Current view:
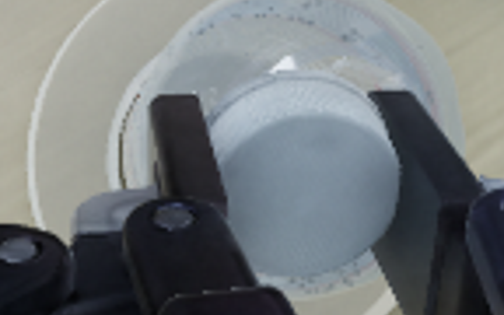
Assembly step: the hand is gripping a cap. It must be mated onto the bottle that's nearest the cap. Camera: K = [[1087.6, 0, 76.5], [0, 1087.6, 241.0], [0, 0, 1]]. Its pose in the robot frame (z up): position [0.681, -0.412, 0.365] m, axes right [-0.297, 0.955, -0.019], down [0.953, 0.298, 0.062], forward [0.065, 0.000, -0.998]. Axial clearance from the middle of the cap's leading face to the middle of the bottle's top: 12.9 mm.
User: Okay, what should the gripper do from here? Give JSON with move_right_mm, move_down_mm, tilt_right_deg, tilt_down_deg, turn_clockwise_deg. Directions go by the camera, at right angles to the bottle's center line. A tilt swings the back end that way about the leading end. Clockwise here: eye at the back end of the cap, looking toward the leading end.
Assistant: {"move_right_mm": 12.0, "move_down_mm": -4.4, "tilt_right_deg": -2, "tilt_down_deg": -28, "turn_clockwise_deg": 0}

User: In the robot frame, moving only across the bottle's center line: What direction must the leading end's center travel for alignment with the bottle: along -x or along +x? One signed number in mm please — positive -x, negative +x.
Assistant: 7.8

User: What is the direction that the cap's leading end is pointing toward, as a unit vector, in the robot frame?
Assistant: [-0.44, -0.17, -0.88]

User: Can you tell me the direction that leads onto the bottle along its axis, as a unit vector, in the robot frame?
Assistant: [0.00, 0.00, -1.00]
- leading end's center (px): [288, 158]
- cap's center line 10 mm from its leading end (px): [301, 192]
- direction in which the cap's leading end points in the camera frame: [-0.02, -0.53, 0.85]
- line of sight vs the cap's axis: 30 deg
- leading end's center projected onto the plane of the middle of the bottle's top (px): [273, 159]
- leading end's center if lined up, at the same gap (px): [370, 128]
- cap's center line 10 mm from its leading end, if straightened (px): [300, 157]
